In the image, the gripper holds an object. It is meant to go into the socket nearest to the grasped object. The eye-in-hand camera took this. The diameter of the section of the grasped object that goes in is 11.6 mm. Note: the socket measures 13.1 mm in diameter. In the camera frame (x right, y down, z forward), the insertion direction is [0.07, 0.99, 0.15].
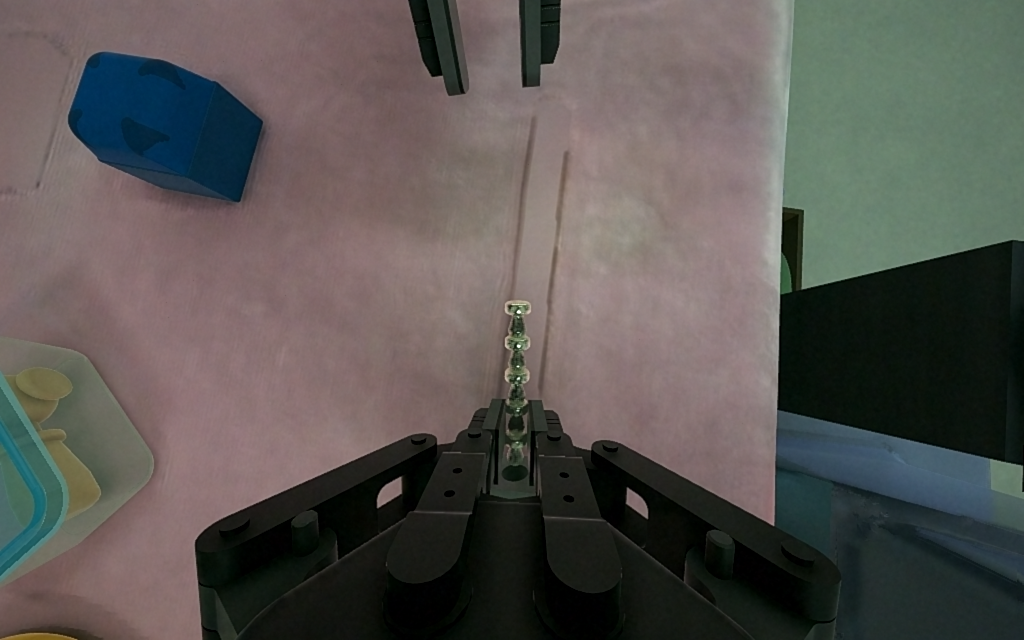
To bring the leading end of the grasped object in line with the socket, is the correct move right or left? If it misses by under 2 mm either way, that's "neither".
neither
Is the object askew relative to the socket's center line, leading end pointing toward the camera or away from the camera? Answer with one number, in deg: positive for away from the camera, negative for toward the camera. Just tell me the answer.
4
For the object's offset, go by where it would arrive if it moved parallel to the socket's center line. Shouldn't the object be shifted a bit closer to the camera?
Yes
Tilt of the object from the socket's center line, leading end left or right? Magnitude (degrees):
5° left
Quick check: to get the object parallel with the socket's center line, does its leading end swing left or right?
Right
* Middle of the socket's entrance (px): (514, 472)
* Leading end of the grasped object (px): (515, 462)
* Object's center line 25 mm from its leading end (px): (515, 416)
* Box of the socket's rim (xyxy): [501, 464, 528, 481]
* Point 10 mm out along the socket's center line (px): (513, 453)
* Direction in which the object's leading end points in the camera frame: [-0.01, 0.98, 0.21]
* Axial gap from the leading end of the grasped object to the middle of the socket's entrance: 2 mm
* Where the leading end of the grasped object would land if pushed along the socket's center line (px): (515, 466)
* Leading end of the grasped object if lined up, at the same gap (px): (514, 468)
